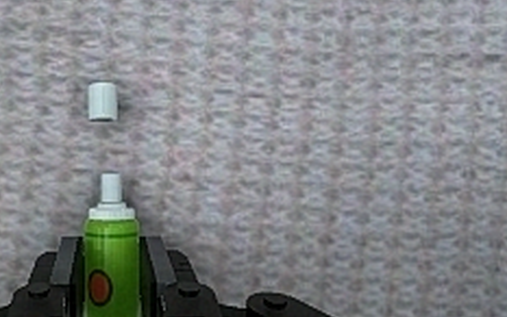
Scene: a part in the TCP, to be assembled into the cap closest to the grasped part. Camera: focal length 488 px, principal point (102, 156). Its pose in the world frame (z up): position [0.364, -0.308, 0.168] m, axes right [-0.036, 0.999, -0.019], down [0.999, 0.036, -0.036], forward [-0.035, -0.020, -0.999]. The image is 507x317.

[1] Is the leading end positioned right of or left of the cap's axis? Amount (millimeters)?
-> 2.6 mm right

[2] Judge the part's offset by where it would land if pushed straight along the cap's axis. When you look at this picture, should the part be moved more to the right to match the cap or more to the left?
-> left

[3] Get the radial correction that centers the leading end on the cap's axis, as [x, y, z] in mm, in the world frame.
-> [0.1, -2.6, 1.7]

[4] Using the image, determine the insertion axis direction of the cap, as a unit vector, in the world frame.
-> [-1.00, -0.05, 0.00]

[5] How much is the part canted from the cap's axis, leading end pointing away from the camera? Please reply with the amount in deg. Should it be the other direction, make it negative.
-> 0

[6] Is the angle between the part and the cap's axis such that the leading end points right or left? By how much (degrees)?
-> 0°

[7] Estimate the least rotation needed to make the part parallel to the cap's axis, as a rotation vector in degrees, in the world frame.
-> [0, 0, 0]

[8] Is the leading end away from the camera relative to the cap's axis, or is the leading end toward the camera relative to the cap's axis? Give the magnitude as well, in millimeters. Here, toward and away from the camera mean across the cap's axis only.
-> Hard to tell from this view: probably between 14.0 mm toward and 12.0 mm away. I'd look again from closer, or from another side.

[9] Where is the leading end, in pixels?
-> (111, 174)

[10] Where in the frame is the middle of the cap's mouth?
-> (102, 119)

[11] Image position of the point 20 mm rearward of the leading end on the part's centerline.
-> (111, 235)

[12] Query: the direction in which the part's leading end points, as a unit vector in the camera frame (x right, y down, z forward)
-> [-0.01, -1.00, 0.04]

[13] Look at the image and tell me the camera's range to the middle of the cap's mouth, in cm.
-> 15.8 cm

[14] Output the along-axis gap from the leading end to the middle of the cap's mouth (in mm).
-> 17.7

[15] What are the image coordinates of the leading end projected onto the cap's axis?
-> (103, 174)

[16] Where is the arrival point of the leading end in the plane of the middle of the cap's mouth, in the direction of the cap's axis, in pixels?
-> (110, 120)
